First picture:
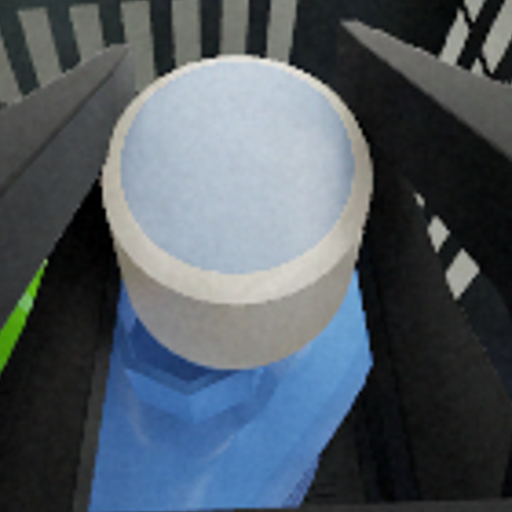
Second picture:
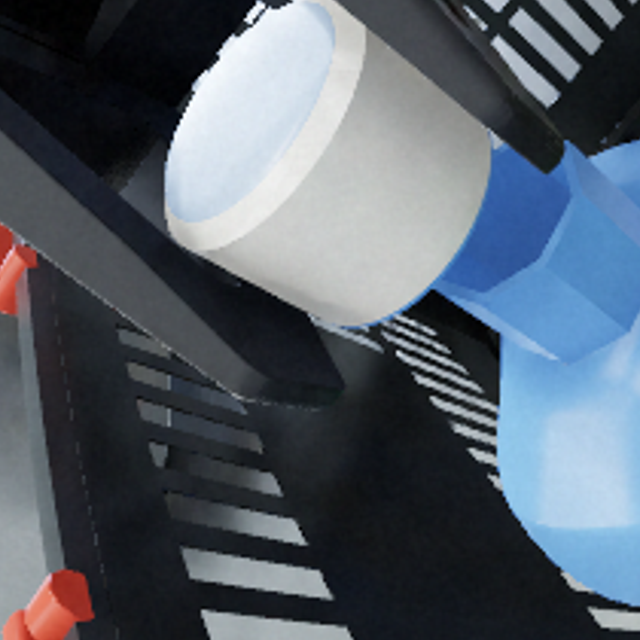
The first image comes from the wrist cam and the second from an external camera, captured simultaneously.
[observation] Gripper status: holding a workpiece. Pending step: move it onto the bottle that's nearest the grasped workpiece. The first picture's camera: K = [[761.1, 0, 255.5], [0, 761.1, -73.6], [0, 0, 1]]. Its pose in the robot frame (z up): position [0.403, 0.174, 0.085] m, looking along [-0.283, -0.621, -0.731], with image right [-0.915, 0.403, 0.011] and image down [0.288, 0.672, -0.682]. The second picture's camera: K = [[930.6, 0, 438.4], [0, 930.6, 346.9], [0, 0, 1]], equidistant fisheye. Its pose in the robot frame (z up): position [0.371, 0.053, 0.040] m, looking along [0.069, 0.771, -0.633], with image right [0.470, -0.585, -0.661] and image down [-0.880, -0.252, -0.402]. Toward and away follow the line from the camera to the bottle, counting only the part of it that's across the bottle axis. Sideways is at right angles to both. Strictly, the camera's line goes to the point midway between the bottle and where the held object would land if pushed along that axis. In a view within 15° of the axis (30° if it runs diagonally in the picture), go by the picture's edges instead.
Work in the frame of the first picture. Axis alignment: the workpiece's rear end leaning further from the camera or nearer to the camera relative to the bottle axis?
further
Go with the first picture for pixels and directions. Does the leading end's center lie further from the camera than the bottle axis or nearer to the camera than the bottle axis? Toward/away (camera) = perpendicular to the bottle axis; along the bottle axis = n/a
further
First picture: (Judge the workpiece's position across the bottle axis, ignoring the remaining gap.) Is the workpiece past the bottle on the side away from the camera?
Yes
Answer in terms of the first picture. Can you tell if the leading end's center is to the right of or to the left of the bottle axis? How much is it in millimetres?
right, 6.7 mm
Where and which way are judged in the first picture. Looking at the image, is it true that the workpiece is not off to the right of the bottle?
No
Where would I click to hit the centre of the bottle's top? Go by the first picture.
[191, 295]
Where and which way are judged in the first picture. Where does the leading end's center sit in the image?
[238, 244]
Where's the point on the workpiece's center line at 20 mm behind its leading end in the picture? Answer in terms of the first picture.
[237, 163]
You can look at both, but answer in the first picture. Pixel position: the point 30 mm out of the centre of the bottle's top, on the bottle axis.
[177, 207]
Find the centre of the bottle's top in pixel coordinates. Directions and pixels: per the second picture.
[500, 215]
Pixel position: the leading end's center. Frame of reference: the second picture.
[389, 205]
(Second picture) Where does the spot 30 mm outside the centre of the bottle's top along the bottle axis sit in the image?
[317, 74]
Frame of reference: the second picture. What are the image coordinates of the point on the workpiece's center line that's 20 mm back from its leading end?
[255, 115]
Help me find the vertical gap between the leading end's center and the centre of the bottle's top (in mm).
13.9 mm
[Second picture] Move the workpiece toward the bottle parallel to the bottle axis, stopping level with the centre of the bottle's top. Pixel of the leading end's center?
[469, 262]
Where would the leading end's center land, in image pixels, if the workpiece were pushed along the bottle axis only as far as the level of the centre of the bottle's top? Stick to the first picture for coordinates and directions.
[238, 281]
